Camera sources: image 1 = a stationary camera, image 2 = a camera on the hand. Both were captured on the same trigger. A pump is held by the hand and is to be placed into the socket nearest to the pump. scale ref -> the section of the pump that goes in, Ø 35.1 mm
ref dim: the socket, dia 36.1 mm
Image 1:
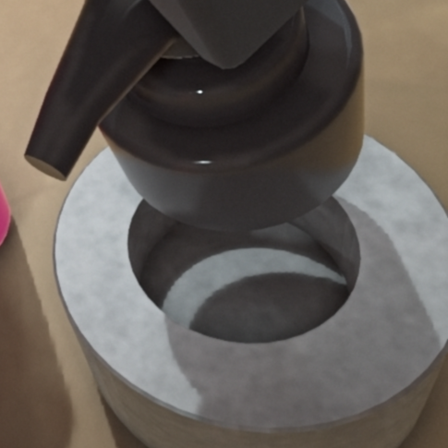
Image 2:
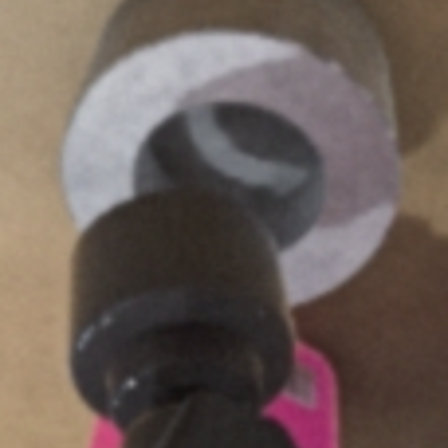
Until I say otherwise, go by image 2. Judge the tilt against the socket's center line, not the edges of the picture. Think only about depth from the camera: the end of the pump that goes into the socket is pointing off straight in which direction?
Toward the camera

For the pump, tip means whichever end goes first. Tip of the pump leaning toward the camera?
Yes

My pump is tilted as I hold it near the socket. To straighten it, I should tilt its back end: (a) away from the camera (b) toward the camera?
b

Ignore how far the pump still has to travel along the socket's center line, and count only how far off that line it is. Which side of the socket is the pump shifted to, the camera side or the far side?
The far side, 2.1 mm.

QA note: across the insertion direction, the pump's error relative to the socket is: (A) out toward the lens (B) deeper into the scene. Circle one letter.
B

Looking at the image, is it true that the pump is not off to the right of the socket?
Yes

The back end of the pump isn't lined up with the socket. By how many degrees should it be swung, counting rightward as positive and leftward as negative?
-10°

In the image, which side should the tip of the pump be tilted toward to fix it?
Right

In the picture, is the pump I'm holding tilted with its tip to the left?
Yes
